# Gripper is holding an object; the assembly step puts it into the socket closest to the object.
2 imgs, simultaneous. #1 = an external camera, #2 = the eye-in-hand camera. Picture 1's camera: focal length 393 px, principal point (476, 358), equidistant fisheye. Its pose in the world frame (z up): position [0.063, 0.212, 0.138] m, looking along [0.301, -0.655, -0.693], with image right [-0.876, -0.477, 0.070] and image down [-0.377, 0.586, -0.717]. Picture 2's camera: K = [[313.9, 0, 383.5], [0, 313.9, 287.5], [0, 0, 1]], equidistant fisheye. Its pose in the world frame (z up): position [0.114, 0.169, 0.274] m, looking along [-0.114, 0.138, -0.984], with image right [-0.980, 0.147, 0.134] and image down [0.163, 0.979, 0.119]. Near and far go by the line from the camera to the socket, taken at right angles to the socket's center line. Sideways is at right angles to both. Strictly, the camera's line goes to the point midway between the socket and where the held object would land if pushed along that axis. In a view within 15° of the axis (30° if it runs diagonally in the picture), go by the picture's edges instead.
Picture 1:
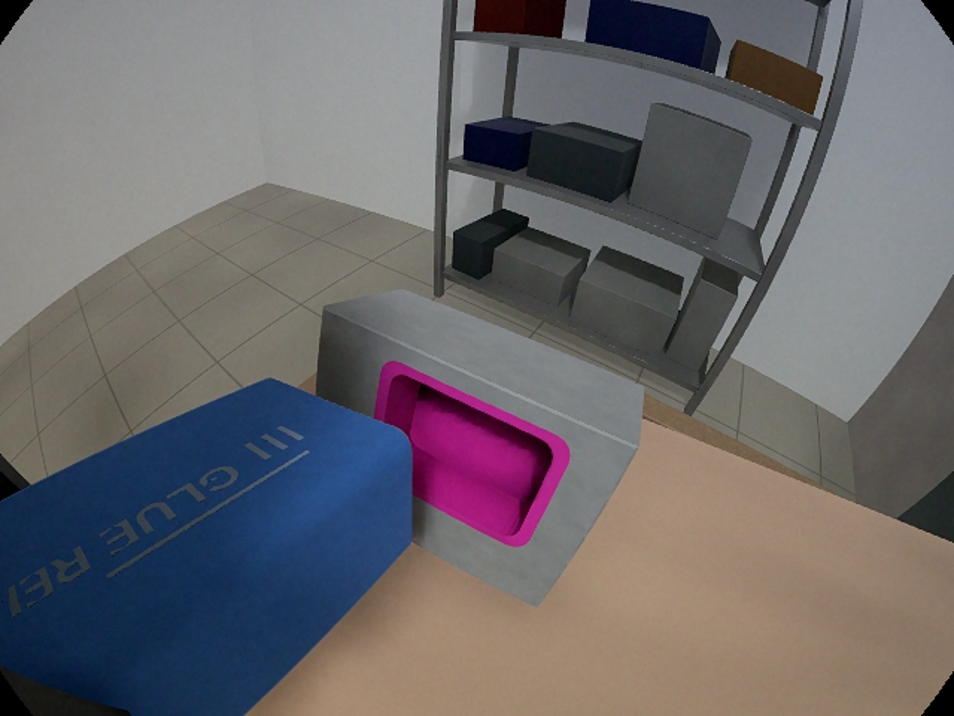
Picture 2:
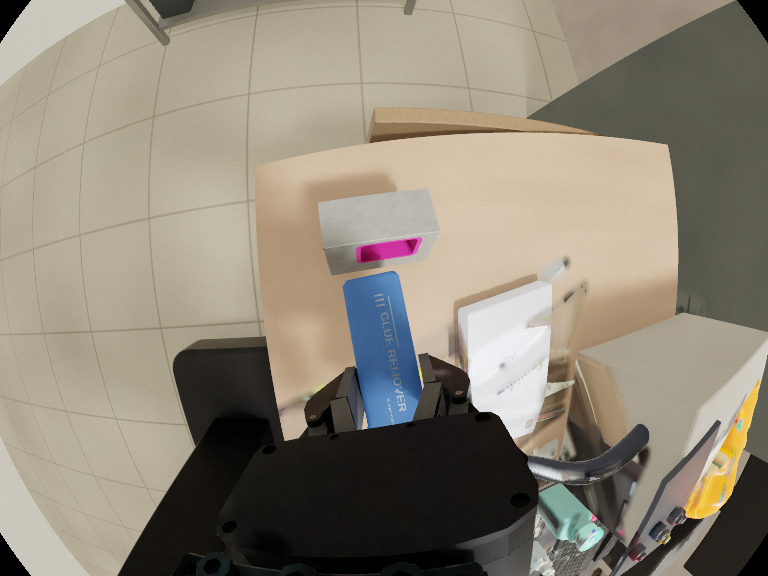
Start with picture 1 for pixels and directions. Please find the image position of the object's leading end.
(340, 455)

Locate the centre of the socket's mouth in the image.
(454, 459)

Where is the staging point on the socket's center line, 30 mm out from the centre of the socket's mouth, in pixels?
(366, 546)

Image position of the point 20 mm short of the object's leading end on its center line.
(257, 511)

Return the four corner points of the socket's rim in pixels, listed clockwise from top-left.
(392, 368), (558, 446), (513, 541), (376, 466)

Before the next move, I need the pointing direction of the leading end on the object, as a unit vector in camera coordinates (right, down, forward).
[0.41, -0.27, 0.87]

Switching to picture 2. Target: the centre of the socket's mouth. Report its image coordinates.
(388, 250)

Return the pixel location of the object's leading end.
(371, 279)

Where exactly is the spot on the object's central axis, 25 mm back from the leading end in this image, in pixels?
(378, 318)

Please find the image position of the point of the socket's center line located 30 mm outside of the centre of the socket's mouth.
(397, 293)

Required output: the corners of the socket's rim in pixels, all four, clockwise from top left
(360, 246), (418, 238), (412, 254), (360, 262)

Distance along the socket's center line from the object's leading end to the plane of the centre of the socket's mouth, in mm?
19.2 mm

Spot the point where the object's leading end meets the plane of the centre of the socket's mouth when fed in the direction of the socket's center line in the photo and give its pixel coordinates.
(366, 252)

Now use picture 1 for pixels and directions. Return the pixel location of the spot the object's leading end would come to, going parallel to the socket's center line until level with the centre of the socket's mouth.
(399, 416)

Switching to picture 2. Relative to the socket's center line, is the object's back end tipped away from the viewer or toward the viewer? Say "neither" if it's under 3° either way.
neither

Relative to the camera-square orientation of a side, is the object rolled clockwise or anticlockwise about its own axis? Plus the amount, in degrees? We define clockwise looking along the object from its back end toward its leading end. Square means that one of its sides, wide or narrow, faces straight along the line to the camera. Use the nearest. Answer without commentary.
5.0° anticlockwise

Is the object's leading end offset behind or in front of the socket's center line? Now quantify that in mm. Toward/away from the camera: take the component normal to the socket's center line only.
5.3 mm in front

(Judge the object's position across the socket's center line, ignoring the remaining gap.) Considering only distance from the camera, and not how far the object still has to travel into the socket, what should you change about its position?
Move it farther from the camera

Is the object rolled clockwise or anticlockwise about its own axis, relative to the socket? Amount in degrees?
9.8° anticlockwise

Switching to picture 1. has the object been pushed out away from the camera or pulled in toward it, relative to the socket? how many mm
pushed out away from the camera, 4.2 mm

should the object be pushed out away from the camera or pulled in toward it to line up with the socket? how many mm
pulled in toward the camera, 4.2 mm
